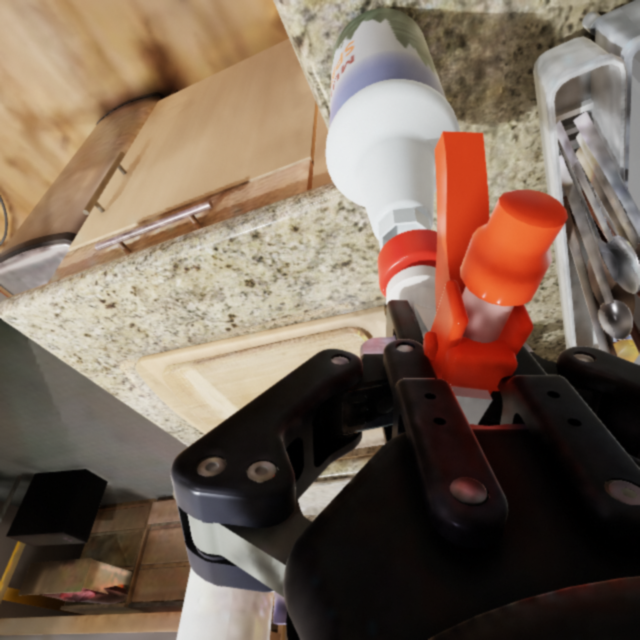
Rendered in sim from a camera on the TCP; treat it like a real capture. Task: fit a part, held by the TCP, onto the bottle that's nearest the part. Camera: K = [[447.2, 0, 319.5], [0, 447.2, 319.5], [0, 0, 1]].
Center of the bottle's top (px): (405, 242)
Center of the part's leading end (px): (415, 260)
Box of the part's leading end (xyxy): [377, 229, 455, 287]
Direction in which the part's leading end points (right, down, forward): [0.03, -0.75, 0.66]
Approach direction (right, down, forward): [0.03, -0.76, 0.65]
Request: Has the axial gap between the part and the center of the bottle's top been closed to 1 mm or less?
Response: No
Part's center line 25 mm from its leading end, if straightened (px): (422, 302)
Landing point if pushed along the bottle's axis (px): (408, 213)
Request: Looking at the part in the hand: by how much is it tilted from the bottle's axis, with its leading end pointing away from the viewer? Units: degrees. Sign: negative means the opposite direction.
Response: 0.6
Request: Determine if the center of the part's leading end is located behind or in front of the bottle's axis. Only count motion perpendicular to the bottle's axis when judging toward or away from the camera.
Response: In front
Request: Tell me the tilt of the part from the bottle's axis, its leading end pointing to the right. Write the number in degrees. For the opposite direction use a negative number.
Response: 0.1
